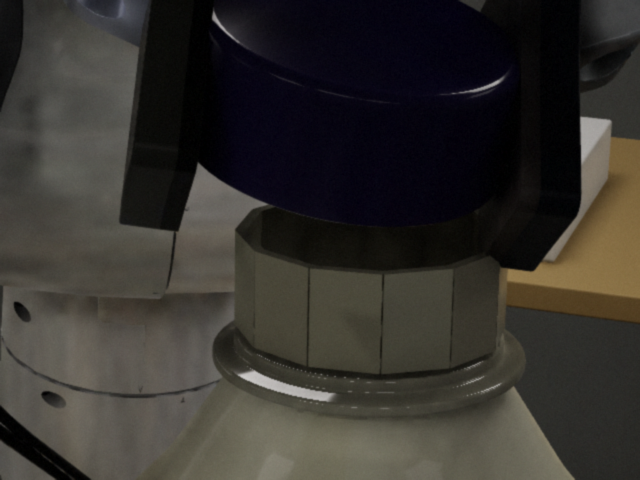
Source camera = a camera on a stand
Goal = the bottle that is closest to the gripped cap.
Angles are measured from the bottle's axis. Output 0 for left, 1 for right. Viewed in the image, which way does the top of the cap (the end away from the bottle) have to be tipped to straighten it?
0

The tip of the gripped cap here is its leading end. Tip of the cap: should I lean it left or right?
Right.

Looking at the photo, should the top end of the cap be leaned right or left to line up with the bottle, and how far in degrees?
Left, 9.0°

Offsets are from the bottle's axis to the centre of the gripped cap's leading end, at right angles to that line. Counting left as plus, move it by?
-5 mm

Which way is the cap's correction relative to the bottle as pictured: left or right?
Right

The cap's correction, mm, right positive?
5 mm

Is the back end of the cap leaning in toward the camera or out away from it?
toward

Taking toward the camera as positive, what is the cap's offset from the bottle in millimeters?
4 mm
